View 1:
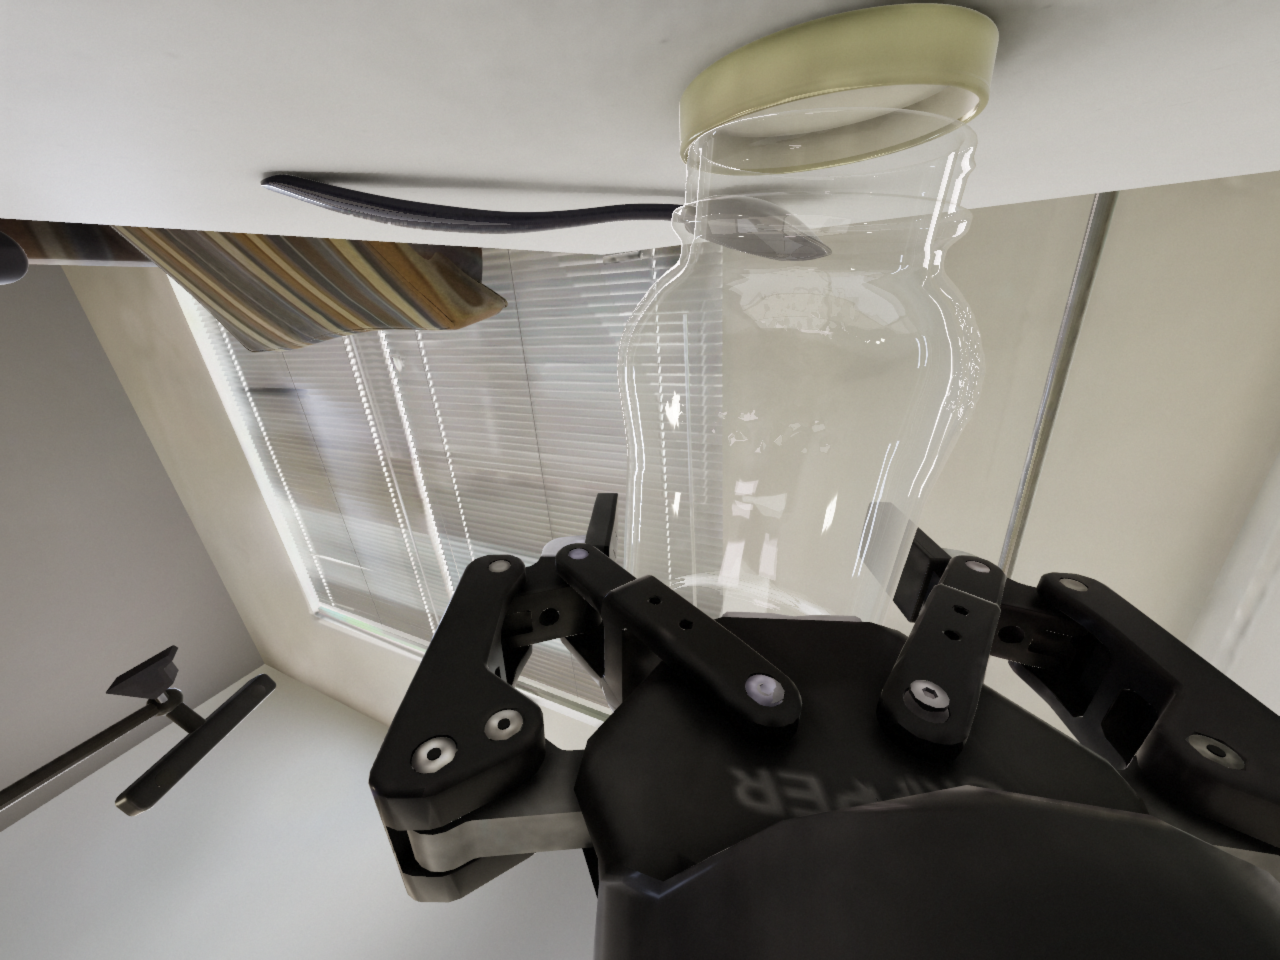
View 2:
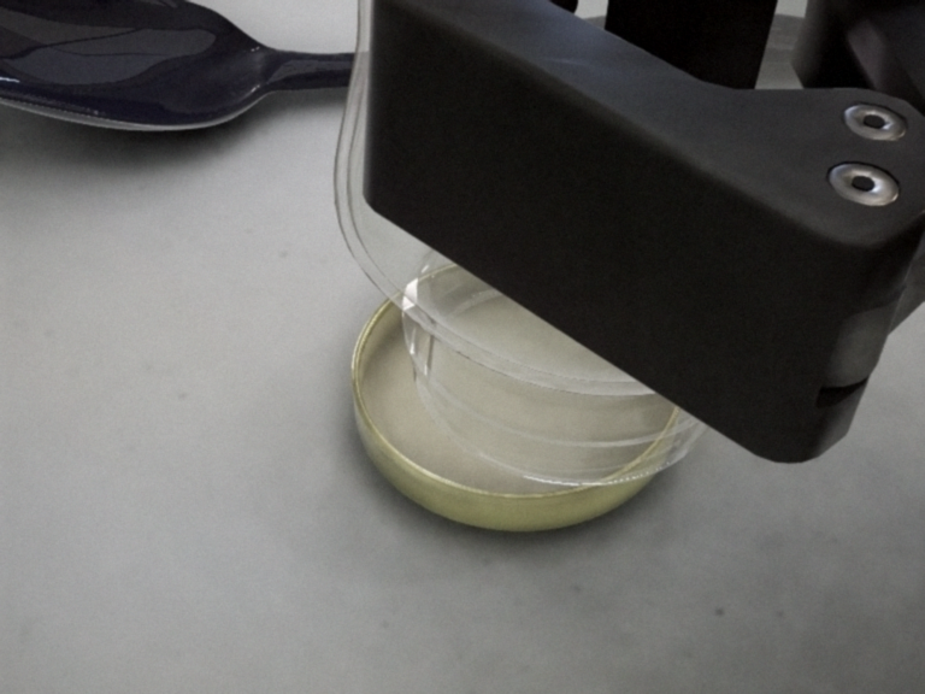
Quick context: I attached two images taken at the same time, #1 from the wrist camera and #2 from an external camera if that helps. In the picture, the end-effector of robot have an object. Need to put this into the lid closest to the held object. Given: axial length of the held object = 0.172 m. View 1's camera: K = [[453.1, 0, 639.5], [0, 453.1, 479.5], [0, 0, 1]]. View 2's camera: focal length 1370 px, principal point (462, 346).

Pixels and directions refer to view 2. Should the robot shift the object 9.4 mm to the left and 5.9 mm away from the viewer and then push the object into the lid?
Not yet. Swing the object's rear end 3.6° to the left and 5.7° toward the viewer, pivoting on its leading end. Then make that move, and guide it straight in.
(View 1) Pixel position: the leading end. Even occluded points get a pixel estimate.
(821, 149)
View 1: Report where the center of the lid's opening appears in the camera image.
(817, 141)
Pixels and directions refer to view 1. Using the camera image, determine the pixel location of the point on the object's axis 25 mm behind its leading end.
(800, 273)
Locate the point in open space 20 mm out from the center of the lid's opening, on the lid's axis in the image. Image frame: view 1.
(811, 235)
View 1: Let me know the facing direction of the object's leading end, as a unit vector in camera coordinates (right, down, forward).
[0.04, -0.91, -0.41]
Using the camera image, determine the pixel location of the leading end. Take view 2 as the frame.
(564, 377)
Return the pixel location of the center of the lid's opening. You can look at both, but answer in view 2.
(517, 366)
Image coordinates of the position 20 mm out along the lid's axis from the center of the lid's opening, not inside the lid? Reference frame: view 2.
(520, 294)
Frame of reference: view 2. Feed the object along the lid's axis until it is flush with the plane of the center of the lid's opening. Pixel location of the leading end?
(563, 391)
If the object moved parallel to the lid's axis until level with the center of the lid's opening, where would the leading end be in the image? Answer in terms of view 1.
(822, 127)
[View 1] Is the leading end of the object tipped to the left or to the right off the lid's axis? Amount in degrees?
6.7° right
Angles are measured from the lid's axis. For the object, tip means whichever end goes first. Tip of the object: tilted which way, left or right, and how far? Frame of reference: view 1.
6.7° to the right
